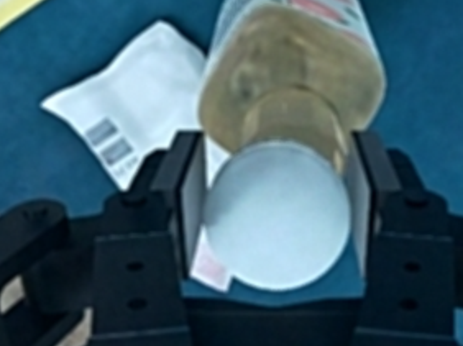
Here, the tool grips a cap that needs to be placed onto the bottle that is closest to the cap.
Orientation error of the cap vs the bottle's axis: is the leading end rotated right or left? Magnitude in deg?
0°
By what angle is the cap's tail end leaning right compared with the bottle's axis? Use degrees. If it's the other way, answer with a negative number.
0
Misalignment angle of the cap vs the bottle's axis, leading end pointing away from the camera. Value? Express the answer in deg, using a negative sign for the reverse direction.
29
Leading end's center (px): (277, 208)
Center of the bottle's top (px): (292, 167)
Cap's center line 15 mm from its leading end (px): (276, 216)
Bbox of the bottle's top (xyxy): [238, 120, 346, 210]
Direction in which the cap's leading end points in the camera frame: [0.00, 0.05, 1.00]
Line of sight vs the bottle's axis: 33°
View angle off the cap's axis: 8°
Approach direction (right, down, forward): [-0.01, -0.43, 0.90]
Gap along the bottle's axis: 19.3 mm
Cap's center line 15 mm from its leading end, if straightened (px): (277, 243)
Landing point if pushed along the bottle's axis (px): (277, 169)
